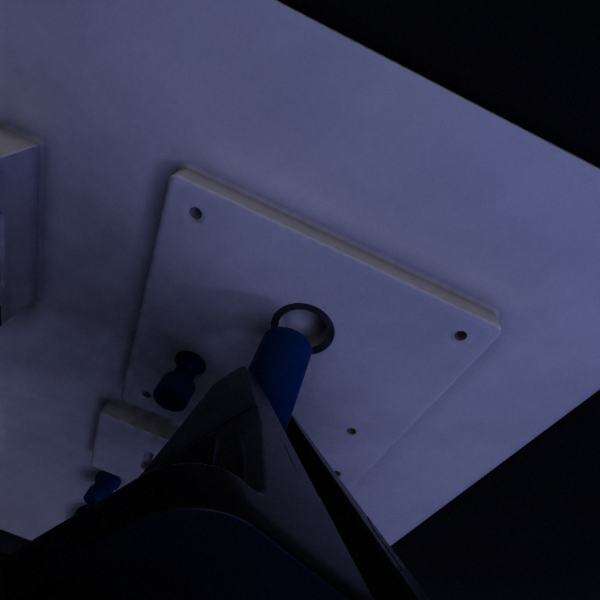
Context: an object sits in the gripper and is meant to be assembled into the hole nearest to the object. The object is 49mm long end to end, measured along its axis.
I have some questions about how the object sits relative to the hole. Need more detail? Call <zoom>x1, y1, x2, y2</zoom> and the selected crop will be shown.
<zoom>220, 280, 370, 430</zoom>
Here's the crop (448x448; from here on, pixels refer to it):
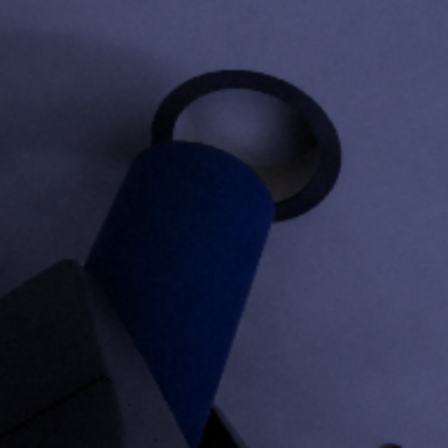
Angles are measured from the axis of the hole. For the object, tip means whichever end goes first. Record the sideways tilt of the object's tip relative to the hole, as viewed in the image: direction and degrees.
Right, 4°
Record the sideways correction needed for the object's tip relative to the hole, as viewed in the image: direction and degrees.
Left, 4°
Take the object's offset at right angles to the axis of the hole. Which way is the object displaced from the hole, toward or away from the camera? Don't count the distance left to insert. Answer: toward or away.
toward
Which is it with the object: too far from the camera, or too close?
Too close to the camera, 2.4 mm.
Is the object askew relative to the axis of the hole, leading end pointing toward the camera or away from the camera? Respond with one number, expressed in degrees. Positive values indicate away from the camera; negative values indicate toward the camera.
-8
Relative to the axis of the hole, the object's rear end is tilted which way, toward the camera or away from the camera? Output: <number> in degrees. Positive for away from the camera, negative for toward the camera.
8
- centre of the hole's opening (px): (245, 150)
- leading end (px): (201, 193)
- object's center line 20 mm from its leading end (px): (140, 346)
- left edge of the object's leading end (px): (129, 168)
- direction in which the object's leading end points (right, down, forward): [0.26, -0.64, 0.72]
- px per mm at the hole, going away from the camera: 6.8
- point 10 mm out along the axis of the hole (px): (229, 206)
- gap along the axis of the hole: 11.8 mm
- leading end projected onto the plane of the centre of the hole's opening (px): (222, 126)
